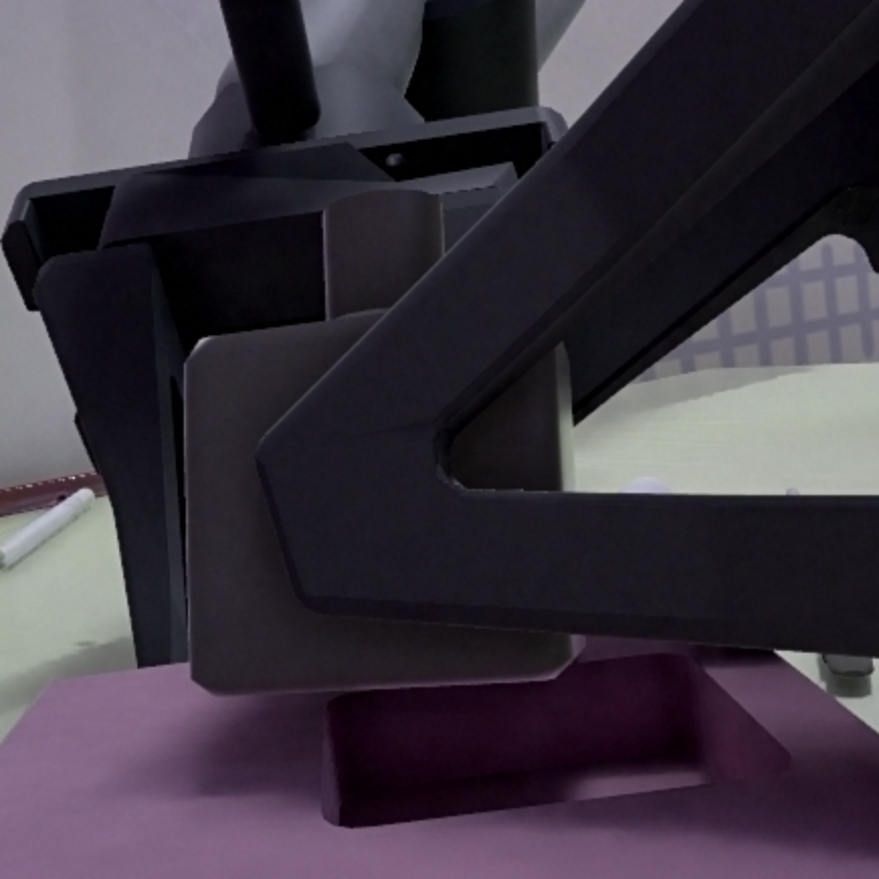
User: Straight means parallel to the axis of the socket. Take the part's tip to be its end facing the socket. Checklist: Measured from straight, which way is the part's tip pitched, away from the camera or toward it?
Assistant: The tip is pitched 15.3° toward the camera.
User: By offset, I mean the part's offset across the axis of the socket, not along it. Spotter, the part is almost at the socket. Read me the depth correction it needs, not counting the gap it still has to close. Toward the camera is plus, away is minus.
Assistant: +2 mm
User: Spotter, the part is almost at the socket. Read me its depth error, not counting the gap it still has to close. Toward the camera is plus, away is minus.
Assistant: -2 mm
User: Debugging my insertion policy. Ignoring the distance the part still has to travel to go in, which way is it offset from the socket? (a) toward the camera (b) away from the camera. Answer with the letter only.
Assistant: b
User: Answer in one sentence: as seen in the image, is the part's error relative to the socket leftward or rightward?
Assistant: Its error is leftward.
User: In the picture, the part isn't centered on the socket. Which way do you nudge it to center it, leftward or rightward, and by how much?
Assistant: Rightward, 11 mm
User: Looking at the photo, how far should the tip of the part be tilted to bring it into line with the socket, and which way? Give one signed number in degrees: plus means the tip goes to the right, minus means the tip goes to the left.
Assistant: 2.7°
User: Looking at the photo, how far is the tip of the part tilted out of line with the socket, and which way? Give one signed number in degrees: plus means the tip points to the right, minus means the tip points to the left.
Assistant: -2.7°
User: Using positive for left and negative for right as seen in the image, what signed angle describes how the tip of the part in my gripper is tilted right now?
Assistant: 2.7°
